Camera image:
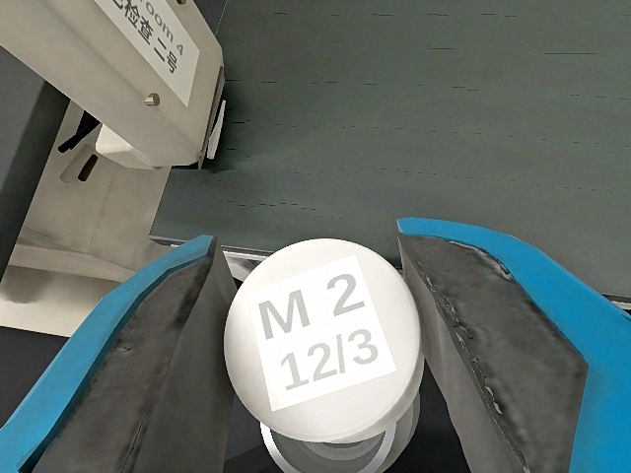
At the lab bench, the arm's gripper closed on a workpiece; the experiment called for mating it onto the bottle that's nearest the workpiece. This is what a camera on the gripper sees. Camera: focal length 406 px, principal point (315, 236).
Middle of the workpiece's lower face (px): (339, 351)
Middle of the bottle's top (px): (325, 411)
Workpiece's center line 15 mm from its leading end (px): (328, 340)
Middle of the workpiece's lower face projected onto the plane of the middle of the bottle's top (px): (341, 352)

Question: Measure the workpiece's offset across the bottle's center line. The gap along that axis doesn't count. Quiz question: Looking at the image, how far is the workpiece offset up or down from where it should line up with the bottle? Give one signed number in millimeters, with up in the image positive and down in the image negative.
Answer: +14.5 mm

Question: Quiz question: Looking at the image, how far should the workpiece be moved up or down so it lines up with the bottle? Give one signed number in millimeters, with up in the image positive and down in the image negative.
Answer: -14.5 mm

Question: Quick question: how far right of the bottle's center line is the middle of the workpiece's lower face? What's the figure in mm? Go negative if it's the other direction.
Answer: +4.3

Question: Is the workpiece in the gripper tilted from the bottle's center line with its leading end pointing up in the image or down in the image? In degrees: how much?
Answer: 7° down

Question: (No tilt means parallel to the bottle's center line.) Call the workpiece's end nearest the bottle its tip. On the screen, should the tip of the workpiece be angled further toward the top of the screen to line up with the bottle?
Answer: Yes

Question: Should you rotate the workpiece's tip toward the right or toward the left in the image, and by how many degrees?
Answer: Toward the left, 2°

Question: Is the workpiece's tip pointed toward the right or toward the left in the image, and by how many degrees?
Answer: Toward the right, 2°
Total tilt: 7°
